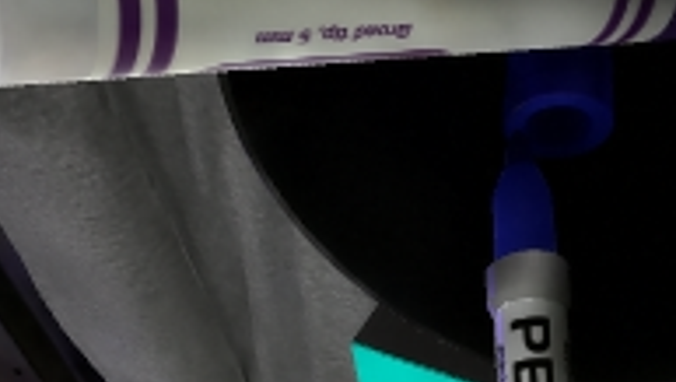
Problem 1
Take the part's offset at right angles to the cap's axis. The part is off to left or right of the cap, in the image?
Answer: Left

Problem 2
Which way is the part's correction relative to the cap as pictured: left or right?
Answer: Right

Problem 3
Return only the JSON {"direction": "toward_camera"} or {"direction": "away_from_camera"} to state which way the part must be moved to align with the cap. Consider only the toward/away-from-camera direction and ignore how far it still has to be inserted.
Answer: {"direction": "away_from_camera"}

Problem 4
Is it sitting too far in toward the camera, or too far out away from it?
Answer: Too far in toward the camera

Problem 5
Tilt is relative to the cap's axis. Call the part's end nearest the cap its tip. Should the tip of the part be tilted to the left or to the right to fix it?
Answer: The tip should be tilted to the right.

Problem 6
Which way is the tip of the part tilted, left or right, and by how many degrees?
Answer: Left, 4 degrees

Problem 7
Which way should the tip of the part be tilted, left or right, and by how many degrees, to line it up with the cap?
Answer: Right, 4 degrees
